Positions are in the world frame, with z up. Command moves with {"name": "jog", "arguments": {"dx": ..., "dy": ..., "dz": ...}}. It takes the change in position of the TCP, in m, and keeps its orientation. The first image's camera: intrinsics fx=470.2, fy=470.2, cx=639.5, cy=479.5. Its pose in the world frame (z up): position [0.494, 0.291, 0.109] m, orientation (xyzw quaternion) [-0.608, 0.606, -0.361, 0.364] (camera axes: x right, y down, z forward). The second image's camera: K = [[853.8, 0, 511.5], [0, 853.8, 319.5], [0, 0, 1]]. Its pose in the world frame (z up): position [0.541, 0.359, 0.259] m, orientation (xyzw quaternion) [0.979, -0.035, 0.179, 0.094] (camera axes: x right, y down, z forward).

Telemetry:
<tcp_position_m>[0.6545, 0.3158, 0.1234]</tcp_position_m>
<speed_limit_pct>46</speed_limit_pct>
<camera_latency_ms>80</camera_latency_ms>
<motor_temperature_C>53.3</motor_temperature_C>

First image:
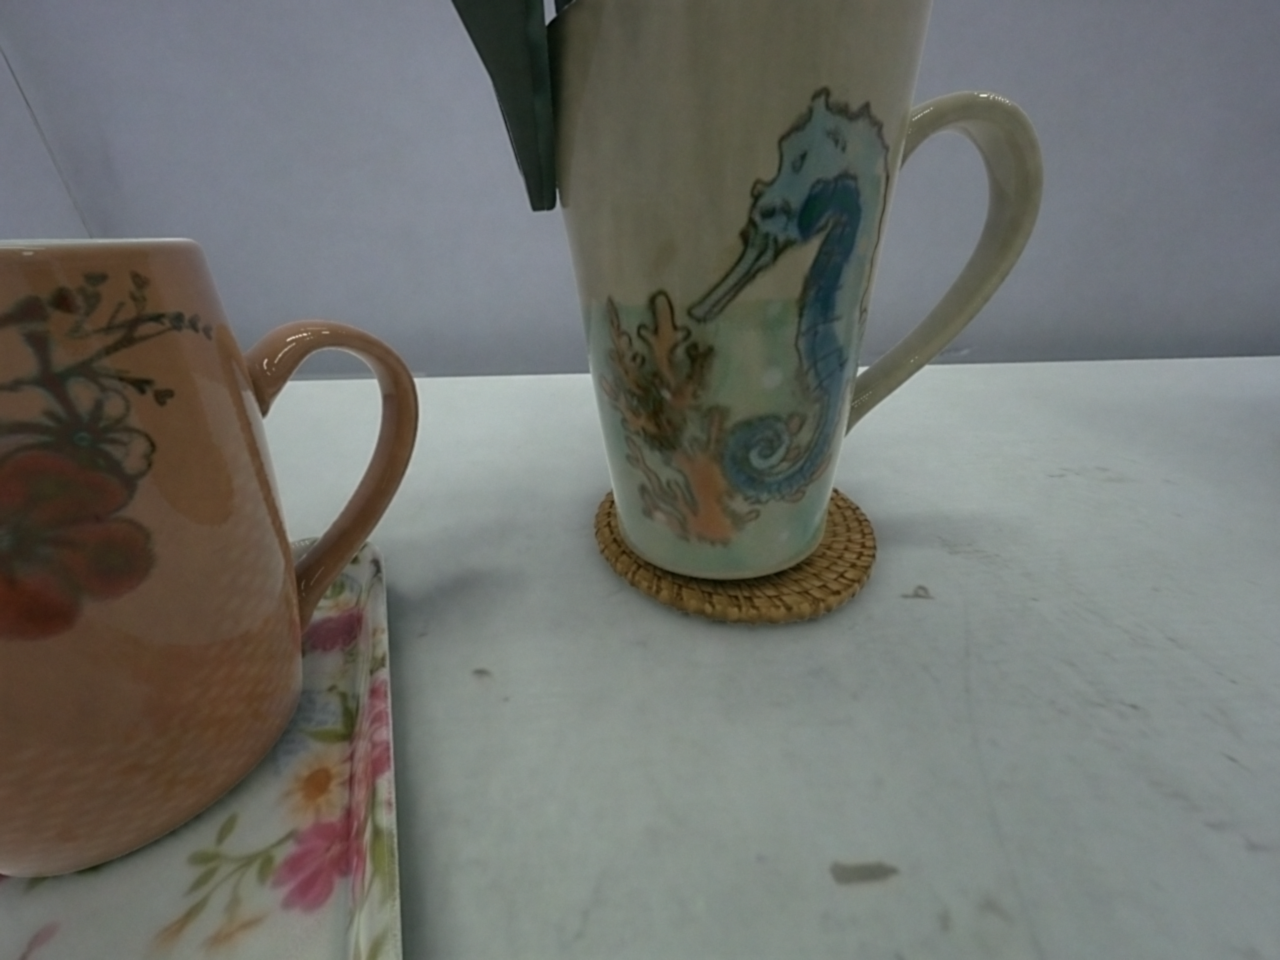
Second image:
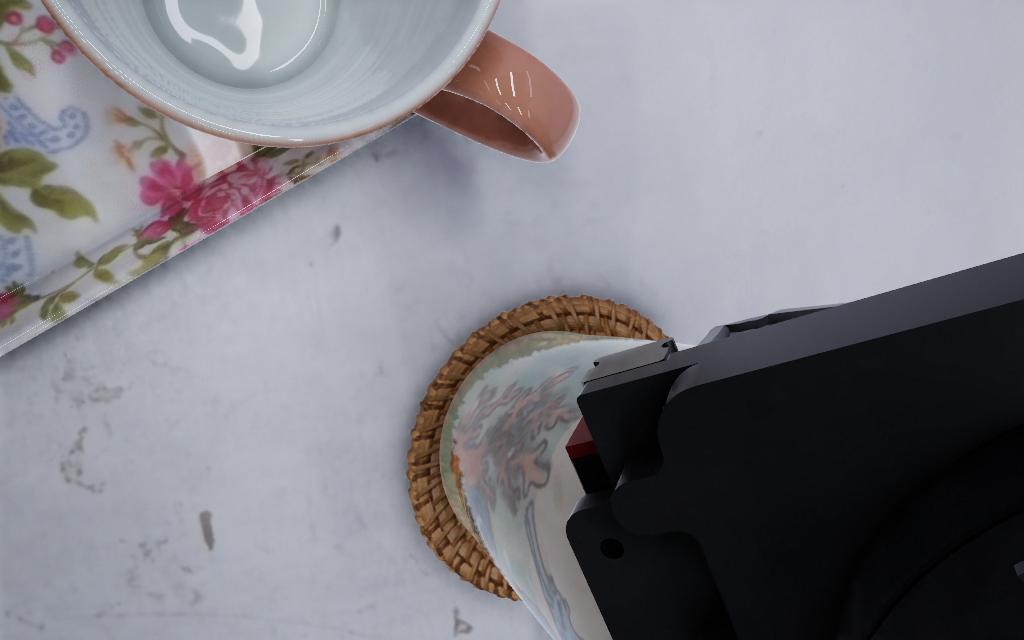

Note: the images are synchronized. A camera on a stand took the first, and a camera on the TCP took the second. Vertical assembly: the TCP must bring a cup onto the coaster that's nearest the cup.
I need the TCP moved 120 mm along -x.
{"name": "jog", "arguments": {"dx": -0.1200, "dy": 0.0000, "dz": 0.0000}}
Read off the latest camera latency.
80 ms
